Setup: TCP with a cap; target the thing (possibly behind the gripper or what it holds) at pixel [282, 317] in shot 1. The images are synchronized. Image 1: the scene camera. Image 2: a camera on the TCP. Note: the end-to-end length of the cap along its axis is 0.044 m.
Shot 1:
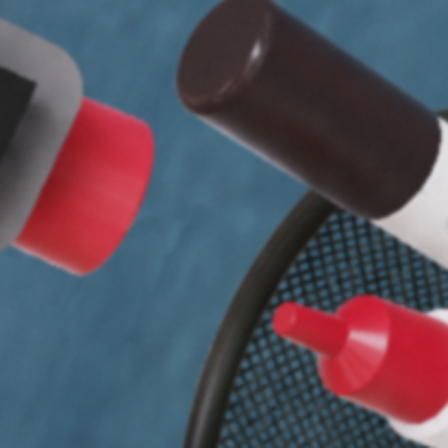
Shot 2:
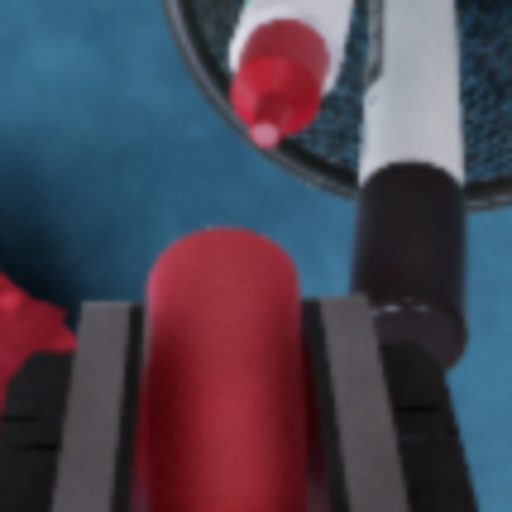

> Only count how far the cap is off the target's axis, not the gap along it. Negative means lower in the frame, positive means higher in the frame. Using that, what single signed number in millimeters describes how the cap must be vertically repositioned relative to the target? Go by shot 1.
-5 mm
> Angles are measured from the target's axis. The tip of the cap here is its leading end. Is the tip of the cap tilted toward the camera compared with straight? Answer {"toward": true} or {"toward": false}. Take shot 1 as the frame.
{"toward": true}
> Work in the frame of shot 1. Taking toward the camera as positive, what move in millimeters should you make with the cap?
-3 mm
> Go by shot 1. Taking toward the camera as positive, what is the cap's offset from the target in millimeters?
3 mm
